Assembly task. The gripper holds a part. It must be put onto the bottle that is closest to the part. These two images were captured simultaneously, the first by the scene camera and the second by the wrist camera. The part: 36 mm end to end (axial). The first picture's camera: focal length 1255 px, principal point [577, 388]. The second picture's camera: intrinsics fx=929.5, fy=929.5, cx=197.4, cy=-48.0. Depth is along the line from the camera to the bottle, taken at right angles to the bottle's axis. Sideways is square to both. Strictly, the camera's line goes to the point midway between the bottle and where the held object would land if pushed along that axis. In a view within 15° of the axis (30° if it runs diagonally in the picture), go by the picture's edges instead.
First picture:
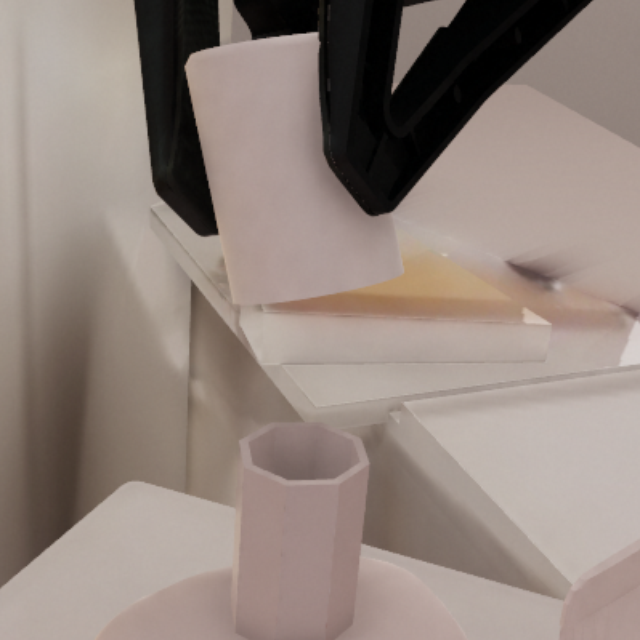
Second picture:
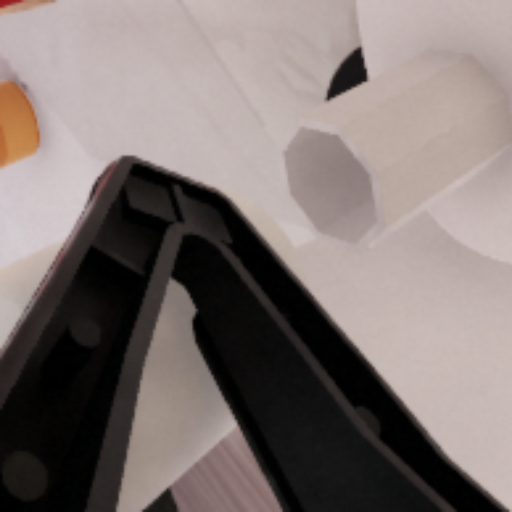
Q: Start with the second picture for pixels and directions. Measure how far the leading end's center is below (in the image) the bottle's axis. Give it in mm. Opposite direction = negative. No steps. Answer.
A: 3.6
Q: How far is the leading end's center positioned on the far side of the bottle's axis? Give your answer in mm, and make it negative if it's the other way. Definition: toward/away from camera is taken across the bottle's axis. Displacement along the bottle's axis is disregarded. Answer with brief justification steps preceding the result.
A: The second picture: leading end at [213, 290], bottle at [328, 185]
The first picture: leading end at [319, 286], bottle at [304, 452]
Let g be the gap along the axis, d the offset away from the second picture's camera, and s the offset downward in the second picture
s ≈ 3.6 mm
In the second picture it looks 18.4 mm out along the axis: 0.77 g + 0.63 d - 0.01 s = 18.4
In the first picture it looks 25.3 mm out along the axis: 0.86 g - 0.37 d + 0.35 s = 25.3
Solving: g = 26.6 mm, d = -3.2 mm
Answer: -3.2
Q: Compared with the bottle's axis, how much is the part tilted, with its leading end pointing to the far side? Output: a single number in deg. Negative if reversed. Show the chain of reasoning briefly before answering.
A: If it were straight, the part would be seen about 60° from end-on
It's seen about 37° from end-on
Its back end leans 60 - 37 = 23° to the near side, so its leading end points to the far side
Answer: 23
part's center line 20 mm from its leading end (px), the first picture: [292, 154]
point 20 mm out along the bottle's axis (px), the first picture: [313, 338]
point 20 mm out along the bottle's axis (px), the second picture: [225, 247]
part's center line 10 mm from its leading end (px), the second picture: [167, 320]
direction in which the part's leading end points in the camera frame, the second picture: [0.52, -0.02, 0.85]
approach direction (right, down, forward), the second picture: [0.75, -0.25, 0.61]
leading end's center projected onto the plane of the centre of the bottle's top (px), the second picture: [355, 200]
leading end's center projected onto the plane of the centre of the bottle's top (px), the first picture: [307, 436]
